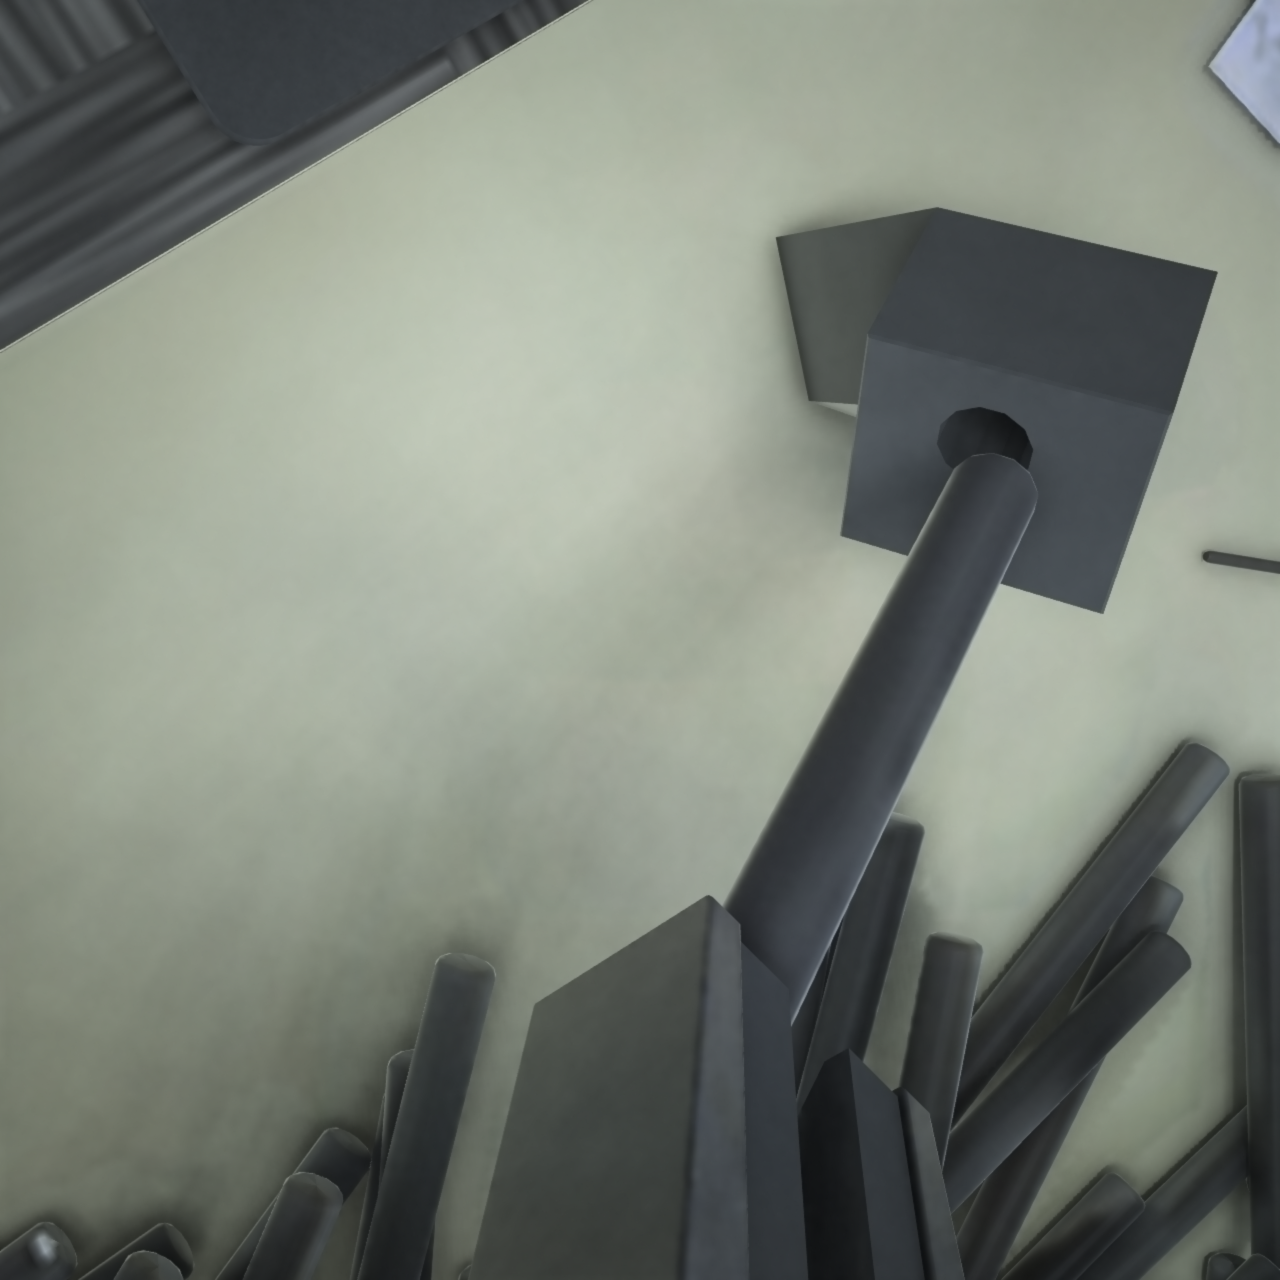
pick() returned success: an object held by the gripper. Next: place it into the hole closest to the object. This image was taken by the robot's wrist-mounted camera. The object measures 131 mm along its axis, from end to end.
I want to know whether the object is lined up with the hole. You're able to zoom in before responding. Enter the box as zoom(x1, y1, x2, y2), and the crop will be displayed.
zoom(760, 230, 1230, 700)
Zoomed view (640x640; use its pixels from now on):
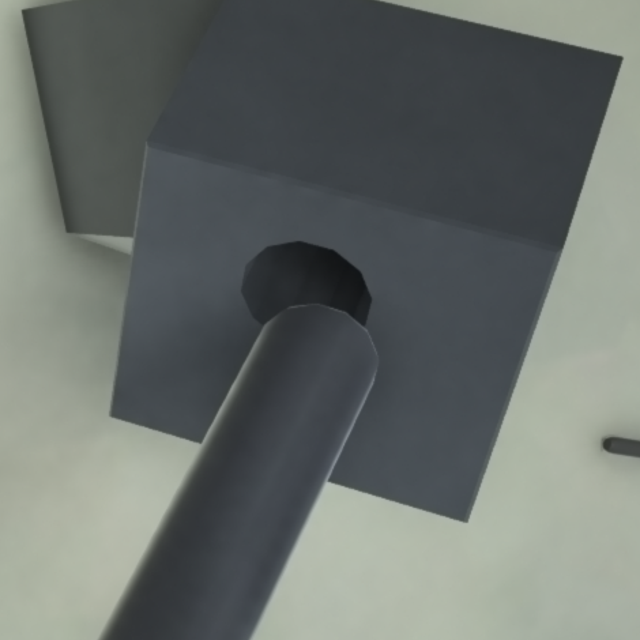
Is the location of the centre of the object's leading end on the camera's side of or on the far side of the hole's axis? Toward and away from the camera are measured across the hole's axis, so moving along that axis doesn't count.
camera's side
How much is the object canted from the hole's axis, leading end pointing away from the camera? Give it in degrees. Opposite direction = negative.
-2.4
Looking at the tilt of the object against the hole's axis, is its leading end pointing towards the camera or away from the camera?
towards
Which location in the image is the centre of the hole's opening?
(305, 295)
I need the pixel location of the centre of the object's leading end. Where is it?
(324, 342)
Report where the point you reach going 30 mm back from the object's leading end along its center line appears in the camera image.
(209, 571)
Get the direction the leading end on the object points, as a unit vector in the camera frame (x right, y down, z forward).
[0.46, -0.70, 0.55]
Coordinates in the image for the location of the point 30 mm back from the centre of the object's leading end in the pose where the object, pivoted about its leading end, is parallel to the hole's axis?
(230, 569)
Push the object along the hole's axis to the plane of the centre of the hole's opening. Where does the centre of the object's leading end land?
(371, 229)
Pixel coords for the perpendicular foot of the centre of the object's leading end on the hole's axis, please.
(256, 407)
